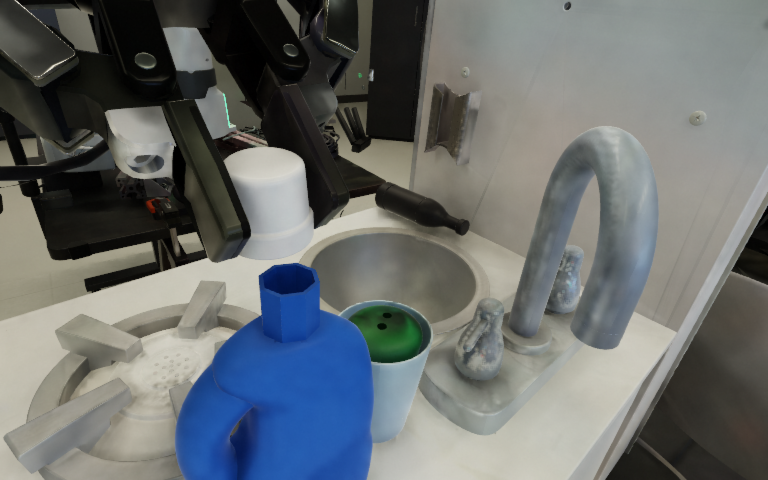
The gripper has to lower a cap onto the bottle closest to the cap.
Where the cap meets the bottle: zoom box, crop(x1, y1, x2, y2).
crop(120, 90, 410, 380)
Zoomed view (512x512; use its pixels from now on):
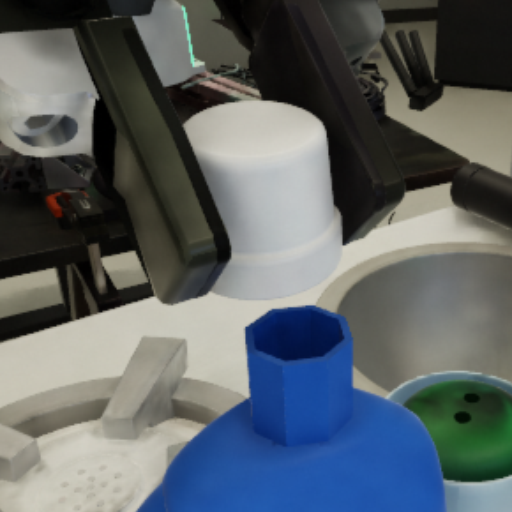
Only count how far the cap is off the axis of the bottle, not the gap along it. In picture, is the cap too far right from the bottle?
No
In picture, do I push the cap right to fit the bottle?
Yes
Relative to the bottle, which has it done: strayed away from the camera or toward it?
toward
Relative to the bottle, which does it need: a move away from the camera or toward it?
away
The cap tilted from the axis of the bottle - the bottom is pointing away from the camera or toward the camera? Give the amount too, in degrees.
Away, 6°
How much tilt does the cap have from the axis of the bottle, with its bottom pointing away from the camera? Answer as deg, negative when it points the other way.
6
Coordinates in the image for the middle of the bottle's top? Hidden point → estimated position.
[298, 333]
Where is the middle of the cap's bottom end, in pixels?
[264, 254]
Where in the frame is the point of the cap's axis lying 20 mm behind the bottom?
[254, 145]
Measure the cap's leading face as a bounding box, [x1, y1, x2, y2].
[184, 213, 342, 301]
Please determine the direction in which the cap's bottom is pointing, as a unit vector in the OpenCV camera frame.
[-0.08, 0.81, 0.58]
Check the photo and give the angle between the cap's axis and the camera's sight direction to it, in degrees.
55°
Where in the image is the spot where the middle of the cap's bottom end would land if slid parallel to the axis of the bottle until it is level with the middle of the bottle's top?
[270, 350]
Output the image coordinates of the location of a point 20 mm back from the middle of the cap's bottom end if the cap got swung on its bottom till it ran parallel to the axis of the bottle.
[258, 139]
